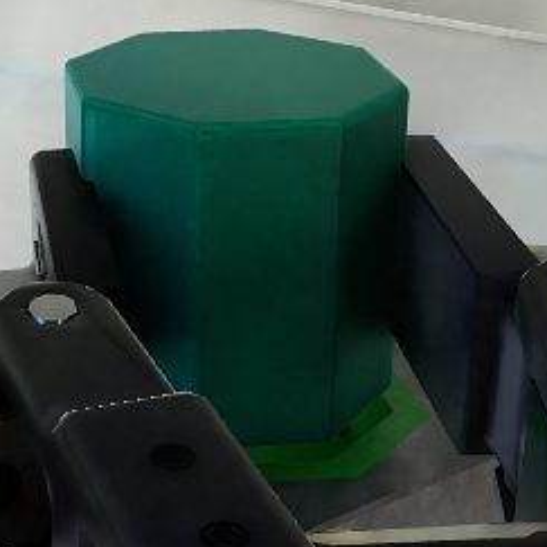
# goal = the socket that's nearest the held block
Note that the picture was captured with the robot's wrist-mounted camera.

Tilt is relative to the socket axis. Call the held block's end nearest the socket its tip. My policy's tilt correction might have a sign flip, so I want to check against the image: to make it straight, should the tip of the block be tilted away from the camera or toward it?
The tip should be tilted toward the camera.
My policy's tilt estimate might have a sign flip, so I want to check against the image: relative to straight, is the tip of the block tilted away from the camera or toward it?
The tip is tilted away from the camera.
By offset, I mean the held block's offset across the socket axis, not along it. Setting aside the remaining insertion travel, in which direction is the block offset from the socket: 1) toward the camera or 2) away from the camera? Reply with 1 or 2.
1
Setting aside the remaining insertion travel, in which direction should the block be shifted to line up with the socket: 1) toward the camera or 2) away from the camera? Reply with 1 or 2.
2
